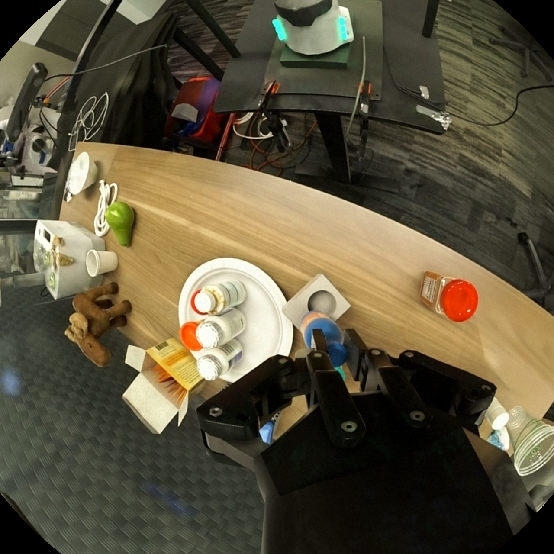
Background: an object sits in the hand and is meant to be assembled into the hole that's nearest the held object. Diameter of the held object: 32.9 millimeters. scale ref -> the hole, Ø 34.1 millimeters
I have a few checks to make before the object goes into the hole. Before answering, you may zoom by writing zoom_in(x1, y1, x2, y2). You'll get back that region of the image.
zoom_in(250, 270, 360, 380)
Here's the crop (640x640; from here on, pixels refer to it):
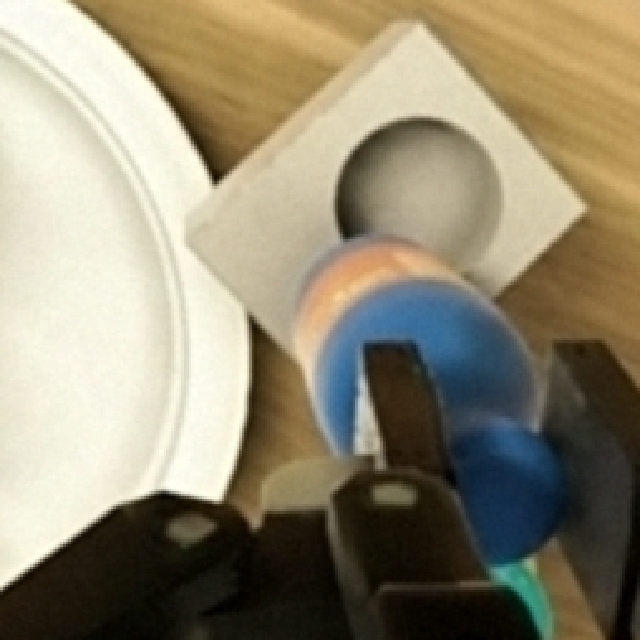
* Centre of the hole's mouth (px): (419, 202)
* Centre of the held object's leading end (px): (377, 319)
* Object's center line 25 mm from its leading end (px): (396, 347)
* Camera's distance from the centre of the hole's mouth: 27.8 cm
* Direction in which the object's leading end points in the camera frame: [0.03, 0.00, 1.00]
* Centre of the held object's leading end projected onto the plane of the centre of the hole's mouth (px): (368, 304)

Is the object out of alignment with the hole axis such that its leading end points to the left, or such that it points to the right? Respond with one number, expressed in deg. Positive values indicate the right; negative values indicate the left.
0

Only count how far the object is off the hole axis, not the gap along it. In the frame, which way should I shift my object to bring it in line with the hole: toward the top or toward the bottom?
top

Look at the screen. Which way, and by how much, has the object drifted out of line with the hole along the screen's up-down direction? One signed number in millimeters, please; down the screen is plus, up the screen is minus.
+20.1 mm

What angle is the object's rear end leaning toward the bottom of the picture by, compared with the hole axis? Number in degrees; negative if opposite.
-1
